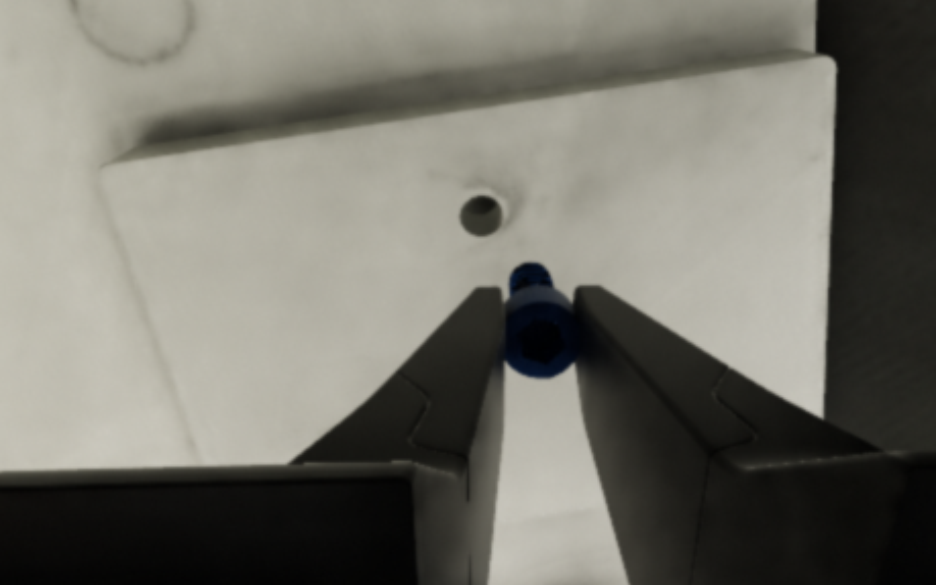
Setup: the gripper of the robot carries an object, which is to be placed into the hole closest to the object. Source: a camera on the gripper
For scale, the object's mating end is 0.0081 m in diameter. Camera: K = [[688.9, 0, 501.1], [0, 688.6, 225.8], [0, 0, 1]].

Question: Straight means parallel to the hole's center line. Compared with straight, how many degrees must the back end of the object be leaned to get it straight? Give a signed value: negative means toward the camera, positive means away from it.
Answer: +7°
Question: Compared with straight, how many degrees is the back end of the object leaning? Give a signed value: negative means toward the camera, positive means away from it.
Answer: -7°
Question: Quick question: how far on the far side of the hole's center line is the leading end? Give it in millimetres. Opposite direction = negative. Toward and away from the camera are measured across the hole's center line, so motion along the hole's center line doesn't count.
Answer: 8.1
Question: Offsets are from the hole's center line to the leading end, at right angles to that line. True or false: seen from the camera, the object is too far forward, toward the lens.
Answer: False
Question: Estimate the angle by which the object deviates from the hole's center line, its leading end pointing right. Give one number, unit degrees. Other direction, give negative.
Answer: 1
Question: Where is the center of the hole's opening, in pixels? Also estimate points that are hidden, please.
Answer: (481, 216)
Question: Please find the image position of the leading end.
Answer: (530, 281)
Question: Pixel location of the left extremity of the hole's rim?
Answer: (460, 220)
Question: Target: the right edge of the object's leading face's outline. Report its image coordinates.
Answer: (551, 277)
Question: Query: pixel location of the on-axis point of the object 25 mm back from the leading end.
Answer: (539, 333)
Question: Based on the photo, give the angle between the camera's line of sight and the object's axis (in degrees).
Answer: 19°
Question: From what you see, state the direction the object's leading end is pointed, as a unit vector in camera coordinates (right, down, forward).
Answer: [-0.02, -0.24, 0.97]
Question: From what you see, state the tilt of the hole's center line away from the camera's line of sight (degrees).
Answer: 20°
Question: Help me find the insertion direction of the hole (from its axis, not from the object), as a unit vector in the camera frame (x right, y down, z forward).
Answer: [-0.07, -0.35, 0.93]
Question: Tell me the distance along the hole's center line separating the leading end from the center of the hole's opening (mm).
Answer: 18.3 mm
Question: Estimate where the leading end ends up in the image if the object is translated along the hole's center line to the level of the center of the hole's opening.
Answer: (521, 245)
